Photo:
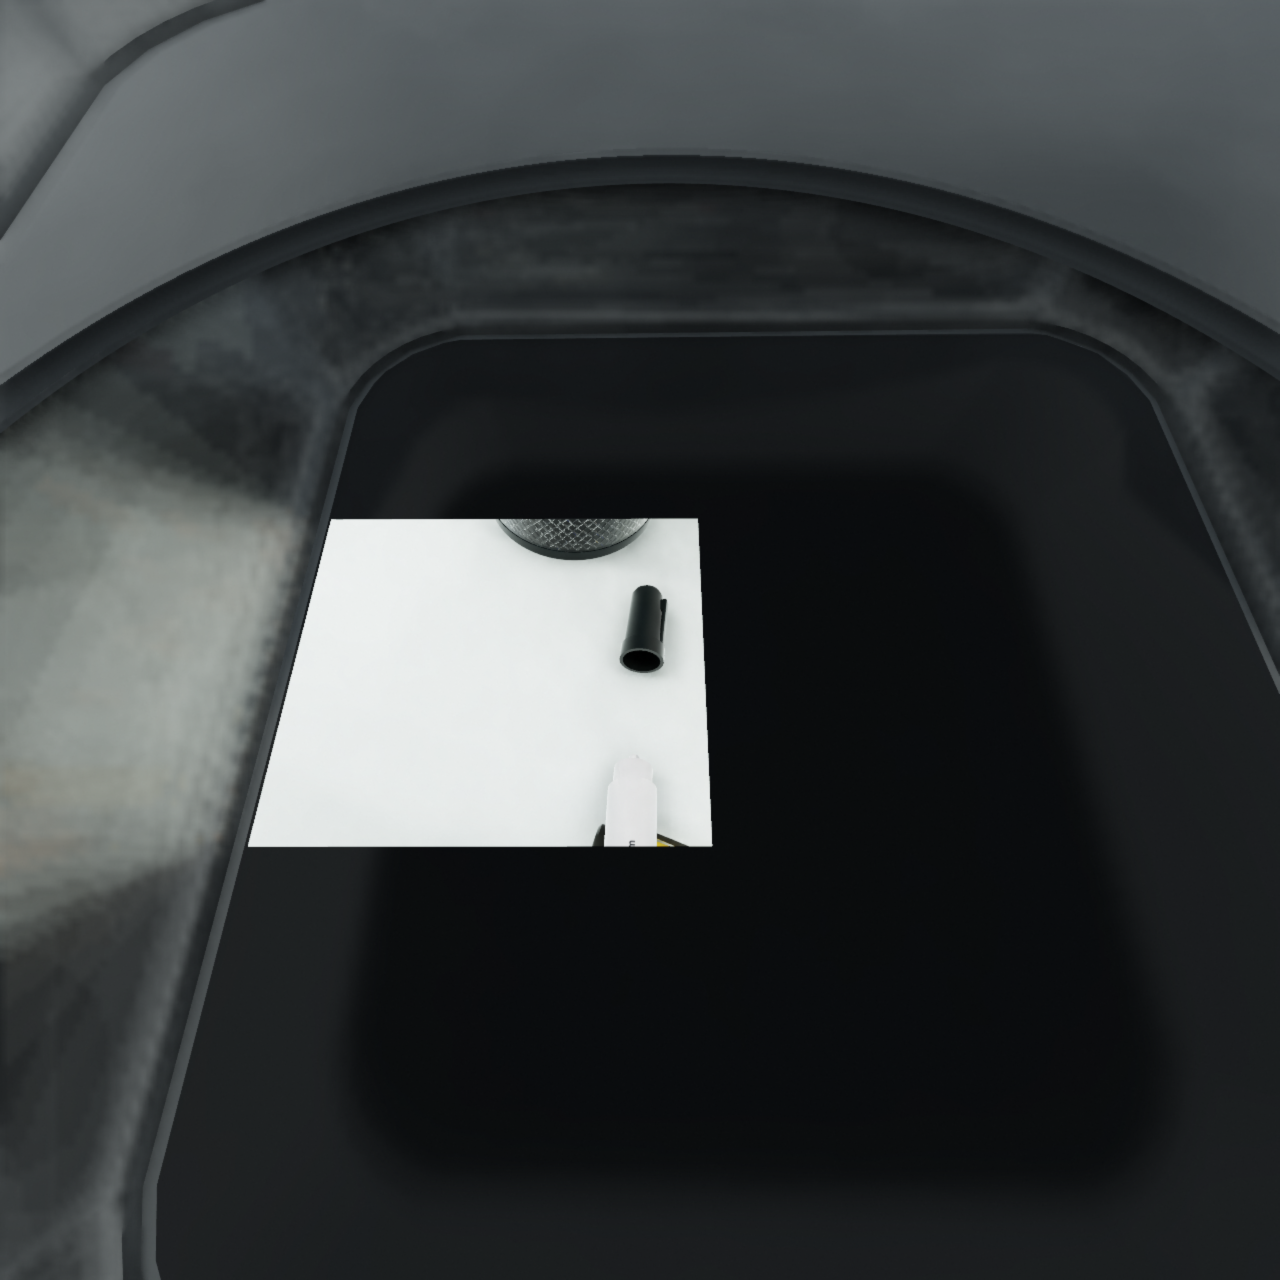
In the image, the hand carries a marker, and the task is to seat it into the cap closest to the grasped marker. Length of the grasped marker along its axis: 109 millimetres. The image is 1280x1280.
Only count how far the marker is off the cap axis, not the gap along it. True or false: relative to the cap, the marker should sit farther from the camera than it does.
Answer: False

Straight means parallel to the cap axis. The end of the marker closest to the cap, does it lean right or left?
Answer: It leans left.

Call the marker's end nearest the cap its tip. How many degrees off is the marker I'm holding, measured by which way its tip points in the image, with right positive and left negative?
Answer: -3°

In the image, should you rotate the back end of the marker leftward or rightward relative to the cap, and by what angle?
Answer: Leftward, 3°

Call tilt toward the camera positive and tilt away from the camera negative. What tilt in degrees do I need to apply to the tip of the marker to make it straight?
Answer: +11°

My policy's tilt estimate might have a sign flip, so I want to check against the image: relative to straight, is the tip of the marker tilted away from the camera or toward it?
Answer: The tip is tilted away from the camera.
